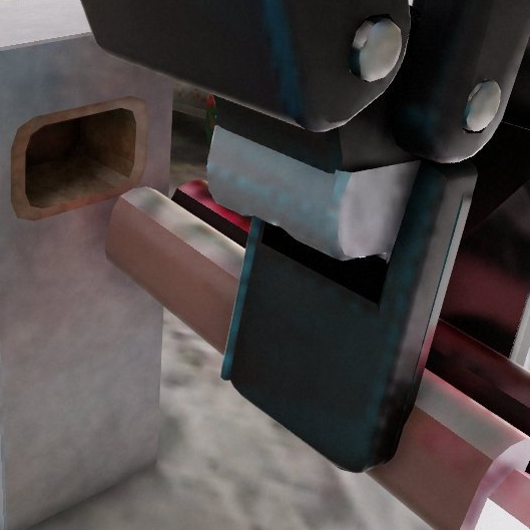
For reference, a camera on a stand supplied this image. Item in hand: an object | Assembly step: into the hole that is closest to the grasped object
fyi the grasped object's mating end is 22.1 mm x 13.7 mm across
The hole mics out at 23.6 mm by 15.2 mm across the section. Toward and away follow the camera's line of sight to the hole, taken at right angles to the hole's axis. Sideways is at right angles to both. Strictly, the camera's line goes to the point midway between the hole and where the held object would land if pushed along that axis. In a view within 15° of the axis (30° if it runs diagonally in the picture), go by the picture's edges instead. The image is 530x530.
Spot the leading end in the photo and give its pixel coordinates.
(158, 219)

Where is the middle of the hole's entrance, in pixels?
(82, 157)

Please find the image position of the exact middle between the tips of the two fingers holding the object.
(368, 392)

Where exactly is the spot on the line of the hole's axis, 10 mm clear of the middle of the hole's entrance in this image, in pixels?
(117, 176)

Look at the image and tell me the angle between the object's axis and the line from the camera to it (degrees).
50

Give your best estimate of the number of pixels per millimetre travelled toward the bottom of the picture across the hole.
5.7

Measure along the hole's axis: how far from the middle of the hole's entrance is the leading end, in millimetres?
12.4 mm

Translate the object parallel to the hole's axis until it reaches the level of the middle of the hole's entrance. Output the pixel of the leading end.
(114, 194)

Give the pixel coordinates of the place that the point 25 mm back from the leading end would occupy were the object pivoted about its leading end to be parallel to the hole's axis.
(271, 283)

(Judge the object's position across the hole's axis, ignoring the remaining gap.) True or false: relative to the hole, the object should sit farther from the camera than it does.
False

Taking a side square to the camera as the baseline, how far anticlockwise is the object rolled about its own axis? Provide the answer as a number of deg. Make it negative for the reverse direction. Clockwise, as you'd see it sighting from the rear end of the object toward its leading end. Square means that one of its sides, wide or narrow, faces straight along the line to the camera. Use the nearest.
33

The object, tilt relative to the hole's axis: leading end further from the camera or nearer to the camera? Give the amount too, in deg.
2 deg nearer

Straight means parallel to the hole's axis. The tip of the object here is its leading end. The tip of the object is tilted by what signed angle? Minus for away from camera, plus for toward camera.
+2°

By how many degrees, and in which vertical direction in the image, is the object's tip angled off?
4° up

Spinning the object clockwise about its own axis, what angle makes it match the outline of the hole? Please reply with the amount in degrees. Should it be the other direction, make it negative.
-7
